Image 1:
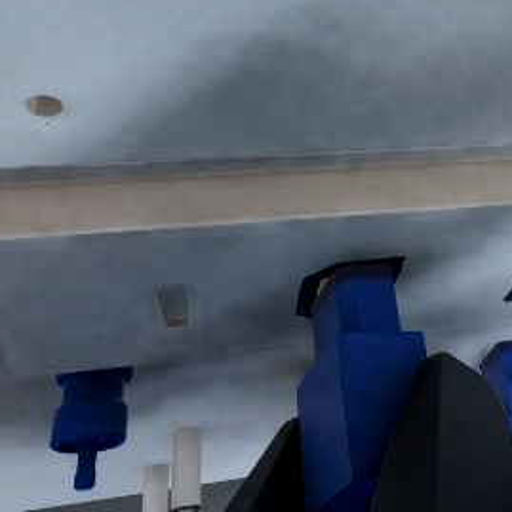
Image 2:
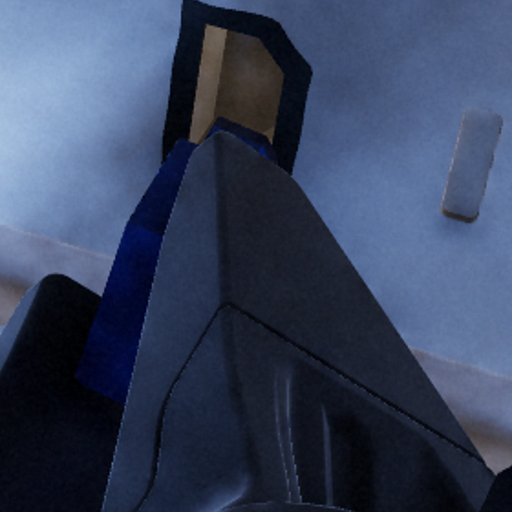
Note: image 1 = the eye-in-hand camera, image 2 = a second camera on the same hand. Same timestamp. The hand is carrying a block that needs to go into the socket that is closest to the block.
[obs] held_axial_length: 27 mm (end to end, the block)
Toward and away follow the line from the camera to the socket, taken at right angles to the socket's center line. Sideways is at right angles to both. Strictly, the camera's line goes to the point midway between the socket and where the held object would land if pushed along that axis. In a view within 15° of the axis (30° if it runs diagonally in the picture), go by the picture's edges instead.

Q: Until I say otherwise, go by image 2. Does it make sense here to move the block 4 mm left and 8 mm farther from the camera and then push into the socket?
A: Not yet. That move goes the wrong way. Shift the block 4 mm left and 8 mm closer to the camera. Then guide it straight in.
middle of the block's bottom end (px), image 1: (347, 289)
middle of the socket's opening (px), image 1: (346, 292)
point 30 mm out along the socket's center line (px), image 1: (378, 510)
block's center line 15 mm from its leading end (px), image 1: (360, 396)
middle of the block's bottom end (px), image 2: (229, 187)
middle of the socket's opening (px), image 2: (234, 106)
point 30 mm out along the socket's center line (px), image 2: (143, 247)
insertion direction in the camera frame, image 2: [0.28, -0.37, 0.89]
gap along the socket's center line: 3 mm
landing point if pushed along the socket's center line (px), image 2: (236, 175)
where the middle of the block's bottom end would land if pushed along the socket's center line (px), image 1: (344, 270)
